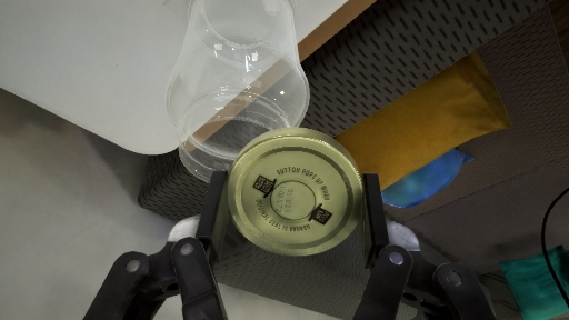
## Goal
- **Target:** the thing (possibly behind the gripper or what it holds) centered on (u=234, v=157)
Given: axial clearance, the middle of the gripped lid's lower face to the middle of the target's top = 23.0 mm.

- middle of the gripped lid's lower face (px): (294, 190)
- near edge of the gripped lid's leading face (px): (301, 127)
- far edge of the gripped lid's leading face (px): (288, 243)
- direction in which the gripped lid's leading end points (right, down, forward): [0.08, -0.40, 0.91]
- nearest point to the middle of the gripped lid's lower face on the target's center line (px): (232, 192)
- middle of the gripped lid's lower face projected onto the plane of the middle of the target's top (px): (291, 155)
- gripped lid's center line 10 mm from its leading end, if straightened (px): (296, 207)

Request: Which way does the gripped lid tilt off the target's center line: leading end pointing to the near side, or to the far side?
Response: far side

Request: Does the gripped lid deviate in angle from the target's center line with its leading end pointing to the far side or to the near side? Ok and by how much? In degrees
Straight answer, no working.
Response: far side, 26°

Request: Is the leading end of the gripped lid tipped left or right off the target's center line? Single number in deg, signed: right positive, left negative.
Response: 8

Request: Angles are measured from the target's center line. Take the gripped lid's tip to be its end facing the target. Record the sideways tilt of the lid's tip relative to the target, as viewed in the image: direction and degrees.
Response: Right, 8°
